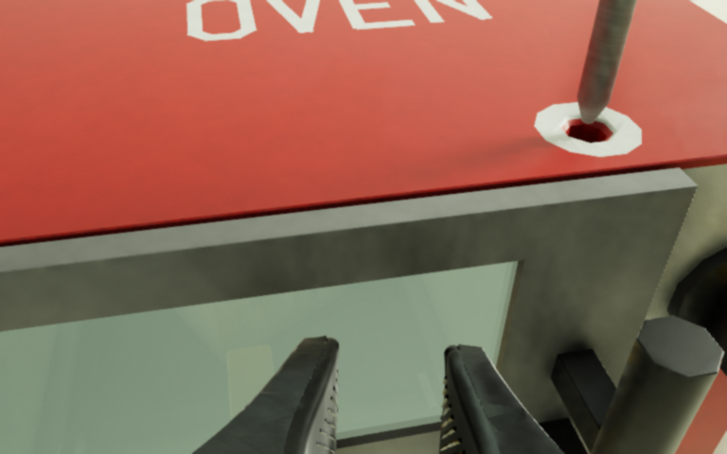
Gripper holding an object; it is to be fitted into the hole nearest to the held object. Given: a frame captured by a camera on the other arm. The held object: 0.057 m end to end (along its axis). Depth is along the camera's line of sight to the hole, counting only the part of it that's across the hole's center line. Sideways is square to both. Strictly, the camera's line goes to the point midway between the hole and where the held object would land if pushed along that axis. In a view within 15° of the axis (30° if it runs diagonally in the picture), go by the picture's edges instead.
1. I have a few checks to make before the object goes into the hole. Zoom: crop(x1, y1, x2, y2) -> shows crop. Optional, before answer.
crop(510, 0, 720, 210)
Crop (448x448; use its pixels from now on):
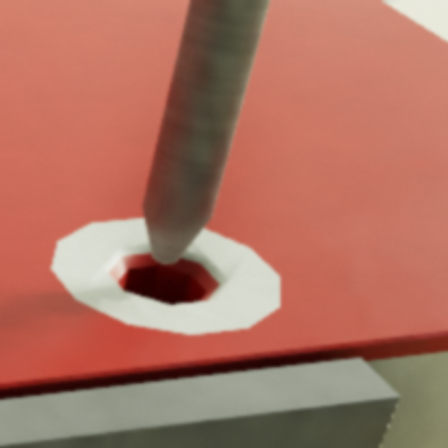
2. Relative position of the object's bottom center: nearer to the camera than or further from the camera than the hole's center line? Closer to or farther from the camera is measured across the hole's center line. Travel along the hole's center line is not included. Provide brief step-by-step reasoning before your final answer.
Bottom at (164, 260), hole at (165, 272)
Gap along the axis ≈ 2.1 mm
Pushed straight in, it lands at (159, 280)
Its miss has a component of 8.8 px nearer to the camera
Scale that way ≈ 5.42 px/mm
Offset = 8.8 / 5.42 = 1.6 mm
=> Nearer
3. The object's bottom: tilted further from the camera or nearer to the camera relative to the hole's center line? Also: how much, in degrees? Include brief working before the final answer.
If it were straight, the object would be seen about 62° from end-on
It's seen about 63° from end-on
Its top leans 63 - 62 = 1° further from the camera, so its bottom points nearer to the camera
=> Nearer, 1 deg
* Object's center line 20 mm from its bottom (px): (219, 40)
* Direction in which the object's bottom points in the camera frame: [-0.02, 0.79, 0.61]
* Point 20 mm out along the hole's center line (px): (219, 61)
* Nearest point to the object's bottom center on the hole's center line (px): (170, 252)
